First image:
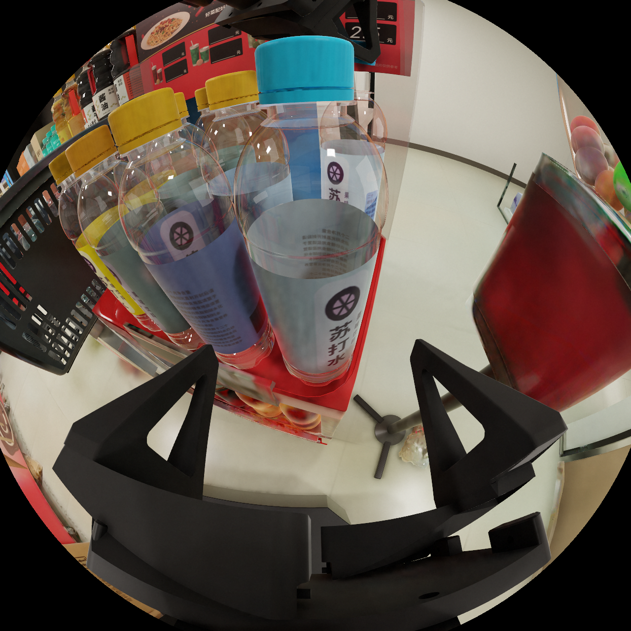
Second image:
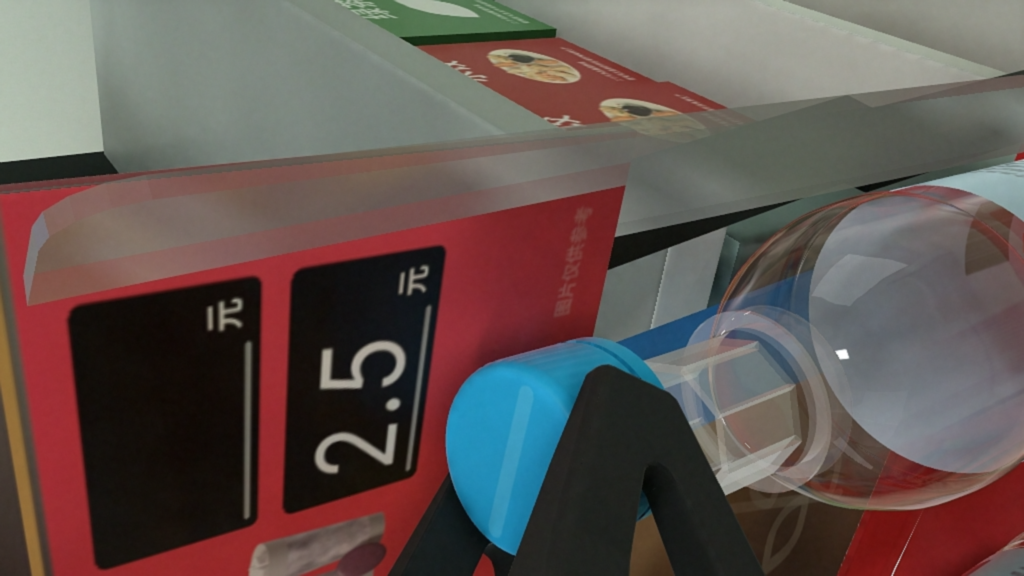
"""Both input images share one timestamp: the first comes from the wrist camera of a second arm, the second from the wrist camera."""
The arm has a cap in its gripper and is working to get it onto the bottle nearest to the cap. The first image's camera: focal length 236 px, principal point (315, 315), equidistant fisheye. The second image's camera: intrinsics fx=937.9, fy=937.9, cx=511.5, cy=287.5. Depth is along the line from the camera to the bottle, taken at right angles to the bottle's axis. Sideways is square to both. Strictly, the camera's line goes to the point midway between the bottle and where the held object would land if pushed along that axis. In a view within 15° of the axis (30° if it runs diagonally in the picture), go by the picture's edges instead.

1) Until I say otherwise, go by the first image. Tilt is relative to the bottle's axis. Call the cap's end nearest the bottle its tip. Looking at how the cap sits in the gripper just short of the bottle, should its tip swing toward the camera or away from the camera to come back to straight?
Its tip should swing 10° toward the camera.
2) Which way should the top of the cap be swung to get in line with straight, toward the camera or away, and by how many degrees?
Away from the camera, 10°
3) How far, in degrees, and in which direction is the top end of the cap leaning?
8° to the right
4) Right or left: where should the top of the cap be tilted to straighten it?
left
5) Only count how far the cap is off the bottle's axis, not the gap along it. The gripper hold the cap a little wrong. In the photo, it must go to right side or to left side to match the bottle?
Left side
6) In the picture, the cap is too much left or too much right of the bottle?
Too much right
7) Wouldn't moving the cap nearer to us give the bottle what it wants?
Yes
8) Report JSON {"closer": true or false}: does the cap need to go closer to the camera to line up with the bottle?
{"closer": true}
